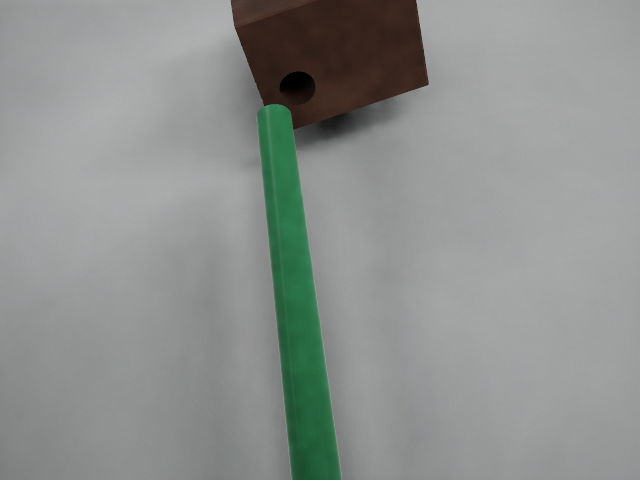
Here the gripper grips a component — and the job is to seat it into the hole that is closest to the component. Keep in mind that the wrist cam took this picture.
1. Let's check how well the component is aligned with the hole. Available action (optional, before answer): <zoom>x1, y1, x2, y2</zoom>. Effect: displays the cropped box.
<zoom>170, 50, 350, 230</zoom>
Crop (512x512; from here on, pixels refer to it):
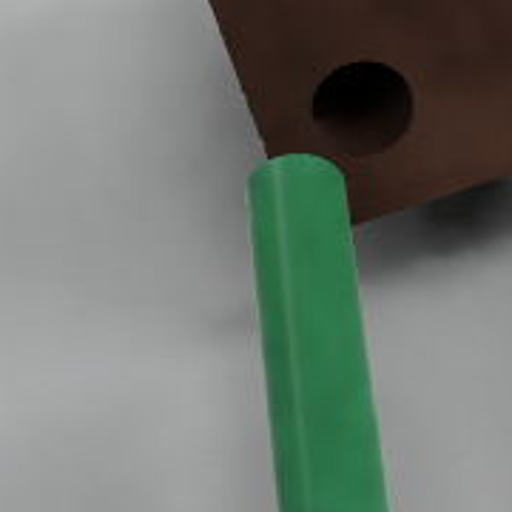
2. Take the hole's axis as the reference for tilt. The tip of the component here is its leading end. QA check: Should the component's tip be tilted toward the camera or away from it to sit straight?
The tip should be tilted 18° away from the camera.
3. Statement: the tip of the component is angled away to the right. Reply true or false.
true
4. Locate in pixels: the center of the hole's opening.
(362, 109)
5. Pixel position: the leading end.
(295, 190)
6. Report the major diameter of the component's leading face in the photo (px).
100 px
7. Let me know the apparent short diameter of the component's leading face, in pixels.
70 px
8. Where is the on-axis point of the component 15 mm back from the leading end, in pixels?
(313, 340)
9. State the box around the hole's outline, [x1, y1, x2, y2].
[311, 61, 413, 156]
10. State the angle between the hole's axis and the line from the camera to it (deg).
26 degrees
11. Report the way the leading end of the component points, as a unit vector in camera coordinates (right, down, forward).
[-0.13, -0.85, 0.51]
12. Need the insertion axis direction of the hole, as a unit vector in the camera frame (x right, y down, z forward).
[-0.16, -0.64, 0.75]
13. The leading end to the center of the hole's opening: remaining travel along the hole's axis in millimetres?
12 mm
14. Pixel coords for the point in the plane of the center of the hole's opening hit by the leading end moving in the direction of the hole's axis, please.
(280, 120)
